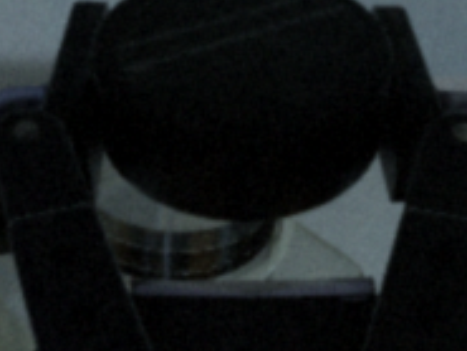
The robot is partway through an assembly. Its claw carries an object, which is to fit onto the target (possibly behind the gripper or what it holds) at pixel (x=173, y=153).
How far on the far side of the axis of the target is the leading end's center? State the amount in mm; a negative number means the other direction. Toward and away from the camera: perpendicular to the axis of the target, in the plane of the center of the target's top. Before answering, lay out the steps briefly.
Leading end at [240, 119], target at [173, 153]
Gap along the axis ≈ 14.5 mm
Pushed straight on, it lands at [233, 174]
Its miss has a component of 15.1 px towards the camera
Scale that way ≈ 3.11 px/mm
Offset = 15.1 / 3.11 = 4.9 mm
Answer: -4.9
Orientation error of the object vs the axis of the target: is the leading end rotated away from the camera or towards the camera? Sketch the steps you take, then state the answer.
Leading end at [240, 119]
10 mm back along its center line: [241, 79]
If it were straight, that would be at [245, 77]
The difference has a component of 1.5 px towards the camera
At about 2.99 px/mm, that's 1.5 / 2.99 = 0.5 mm
Its upper end leans asin(0.5 / 10) = 3° that way, so its leading end points away from the camera
Answer: away
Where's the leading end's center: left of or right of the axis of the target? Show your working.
Leading end at [240, 119], target at [173, 153]
Gap along the axis ≈ 14.5 mm
Pushed straight on, it lands at [233, 174]
Its miss has a component of 62.0 px right
Scale that way ≈ 4.82 px/mm
Offset = 62.0 / 4.82 = 12.9 mm
Answer: right
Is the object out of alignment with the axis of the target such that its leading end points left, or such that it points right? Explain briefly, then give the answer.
Leading end at [240, 119]
10 mm back along its center line: [241, 79]
If it were straight, that would be at [245, 77]
The difference has a component of 4.5 px left
At about 5.34 px/mm, that's 4.5 / 5.34 = 0.8 mm
Its upper end leans asin(0.8 / 10) = 5° that way, so its leading end points right
Answer: right
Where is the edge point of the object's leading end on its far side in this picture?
[243, 41]
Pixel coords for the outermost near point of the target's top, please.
[161, 236]
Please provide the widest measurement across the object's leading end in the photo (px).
281 px
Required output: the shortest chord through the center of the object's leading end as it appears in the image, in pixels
182 px
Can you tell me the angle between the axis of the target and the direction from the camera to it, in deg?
50°
